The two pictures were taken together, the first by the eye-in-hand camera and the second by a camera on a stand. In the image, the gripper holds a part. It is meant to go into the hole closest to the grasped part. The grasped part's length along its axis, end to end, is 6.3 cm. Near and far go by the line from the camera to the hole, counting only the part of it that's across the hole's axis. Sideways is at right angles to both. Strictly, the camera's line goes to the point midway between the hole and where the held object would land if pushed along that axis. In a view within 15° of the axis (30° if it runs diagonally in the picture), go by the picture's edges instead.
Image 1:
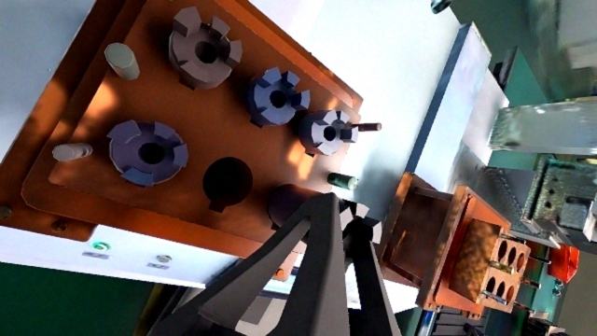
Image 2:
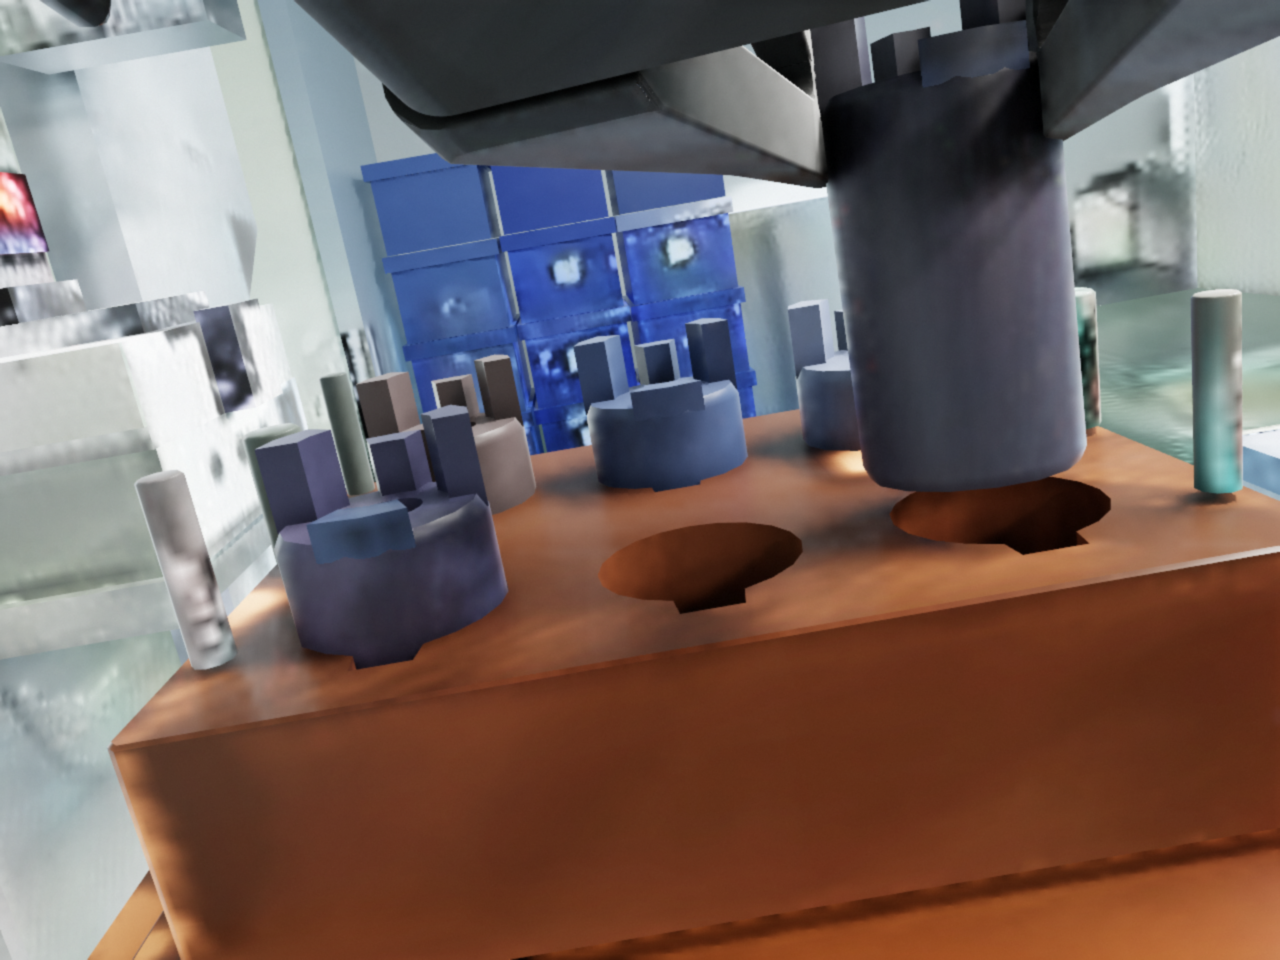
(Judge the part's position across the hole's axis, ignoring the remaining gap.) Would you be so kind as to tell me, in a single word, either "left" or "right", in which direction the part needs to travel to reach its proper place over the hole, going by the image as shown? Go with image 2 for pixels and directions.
right
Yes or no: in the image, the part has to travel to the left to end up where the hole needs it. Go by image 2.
No
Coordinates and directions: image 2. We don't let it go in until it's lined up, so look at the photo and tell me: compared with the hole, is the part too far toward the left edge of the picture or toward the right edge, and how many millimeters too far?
Toward the left edge, 4 mm
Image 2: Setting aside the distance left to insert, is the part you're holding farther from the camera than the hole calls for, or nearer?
Farther
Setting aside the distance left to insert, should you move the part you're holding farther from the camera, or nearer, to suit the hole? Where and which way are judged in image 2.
Nearer
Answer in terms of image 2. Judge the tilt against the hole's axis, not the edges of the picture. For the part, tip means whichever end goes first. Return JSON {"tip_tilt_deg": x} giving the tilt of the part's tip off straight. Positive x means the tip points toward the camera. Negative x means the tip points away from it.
{"tip_tilt_deg": 2}
